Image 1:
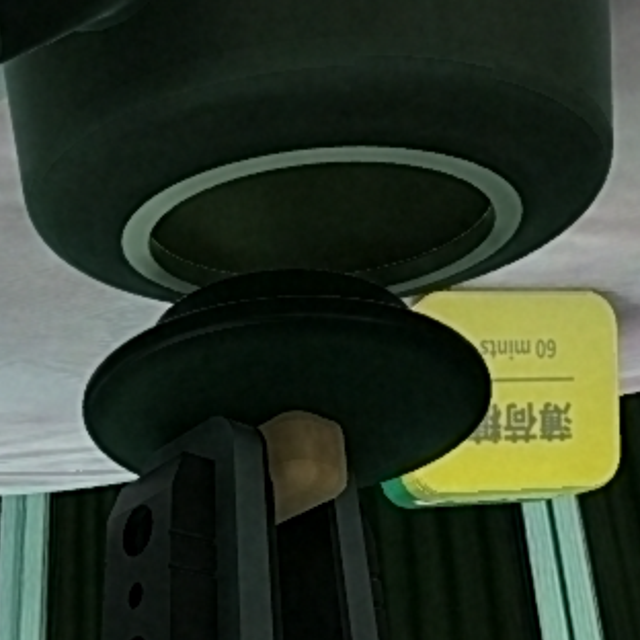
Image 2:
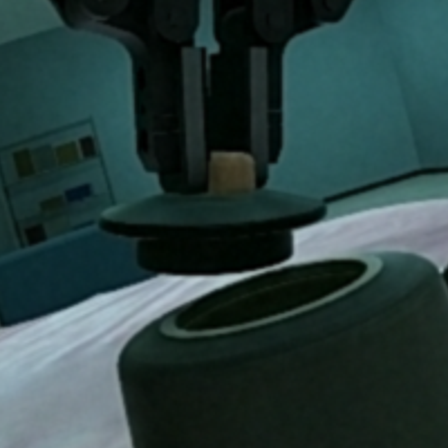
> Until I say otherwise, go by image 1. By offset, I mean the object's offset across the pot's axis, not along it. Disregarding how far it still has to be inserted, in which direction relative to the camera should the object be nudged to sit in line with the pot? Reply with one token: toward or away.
toward
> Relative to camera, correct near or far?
Near
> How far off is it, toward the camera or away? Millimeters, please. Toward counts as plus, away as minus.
-14.1 mm
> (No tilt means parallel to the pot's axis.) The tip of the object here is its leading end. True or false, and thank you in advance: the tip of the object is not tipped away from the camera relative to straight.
False
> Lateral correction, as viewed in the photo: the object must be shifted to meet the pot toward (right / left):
Right
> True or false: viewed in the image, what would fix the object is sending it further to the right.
True
